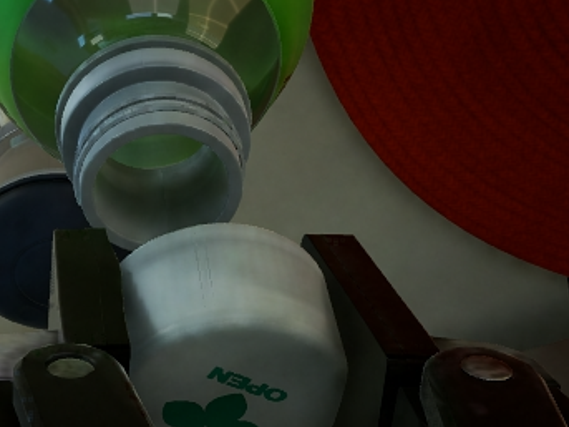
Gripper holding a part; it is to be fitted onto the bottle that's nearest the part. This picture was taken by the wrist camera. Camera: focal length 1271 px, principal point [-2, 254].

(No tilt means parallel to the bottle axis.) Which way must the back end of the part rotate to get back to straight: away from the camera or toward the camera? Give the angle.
Toward the camera, 5°

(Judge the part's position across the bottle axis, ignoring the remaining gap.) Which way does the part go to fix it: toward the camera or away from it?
Away from the camera, 6.6 mm.

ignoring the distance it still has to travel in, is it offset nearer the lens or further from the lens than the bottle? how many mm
nearer the lens, 6.6 mm

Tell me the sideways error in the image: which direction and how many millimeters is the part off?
Right, 4.6 mm
